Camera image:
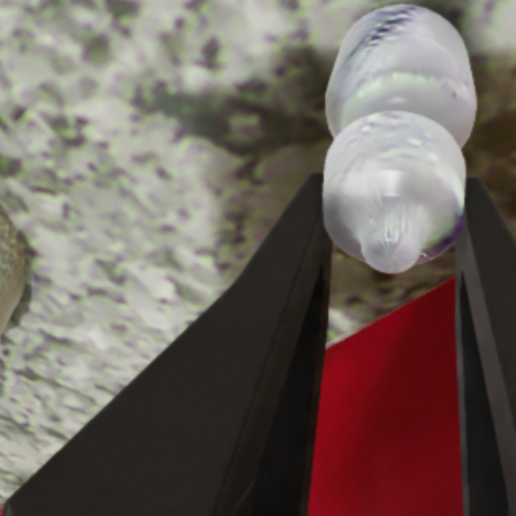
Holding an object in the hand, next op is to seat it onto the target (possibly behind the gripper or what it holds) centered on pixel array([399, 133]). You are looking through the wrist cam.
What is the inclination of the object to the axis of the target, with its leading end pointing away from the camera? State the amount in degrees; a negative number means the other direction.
-3
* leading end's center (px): x=395, y=166
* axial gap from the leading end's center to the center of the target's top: 15.6 mm
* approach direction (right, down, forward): [0.04, -0.53, 0.84]
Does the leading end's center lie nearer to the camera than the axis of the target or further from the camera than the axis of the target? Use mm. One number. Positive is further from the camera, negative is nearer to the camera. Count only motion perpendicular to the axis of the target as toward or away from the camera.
-3.6
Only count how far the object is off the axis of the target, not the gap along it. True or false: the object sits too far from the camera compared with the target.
False
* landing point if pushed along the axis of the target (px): x=398, y=116
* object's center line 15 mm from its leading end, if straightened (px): x=391, y=224
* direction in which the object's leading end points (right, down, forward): [0.03, -0.58, 0.81]
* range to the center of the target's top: 13.6 cm
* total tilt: 3°
